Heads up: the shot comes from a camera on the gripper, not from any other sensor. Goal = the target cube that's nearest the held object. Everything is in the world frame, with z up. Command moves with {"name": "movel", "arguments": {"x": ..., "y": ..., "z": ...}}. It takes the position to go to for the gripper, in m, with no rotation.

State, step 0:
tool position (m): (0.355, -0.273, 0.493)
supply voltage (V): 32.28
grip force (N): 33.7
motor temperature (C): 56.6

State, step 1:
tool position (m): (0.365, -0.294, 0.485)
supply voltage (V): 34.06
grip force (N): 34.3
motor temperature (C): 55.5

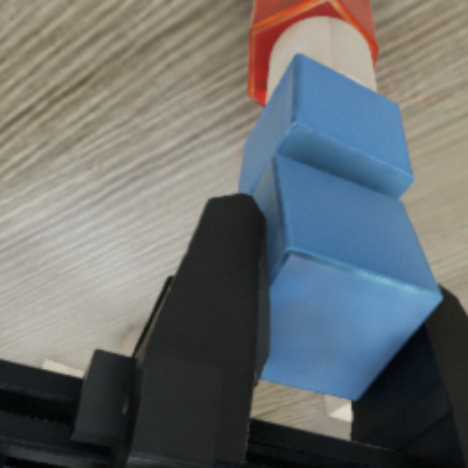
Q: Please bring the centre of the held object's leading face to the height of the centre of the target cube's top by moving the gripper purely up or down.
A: {"name": "movel", "arguments": {"x": 0.365, "y": -0.294, "z": 0.479}}

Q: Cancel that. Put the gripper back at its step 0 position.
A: {"name": "movel", "arguments": {"x": 0.355, "y": -0.273, "z": 0.493}}

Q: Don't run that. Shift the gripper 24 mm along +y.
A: {"name": "movel", "arguments": {"x": 0.365, "y": -0.270, "z": 0.485}}
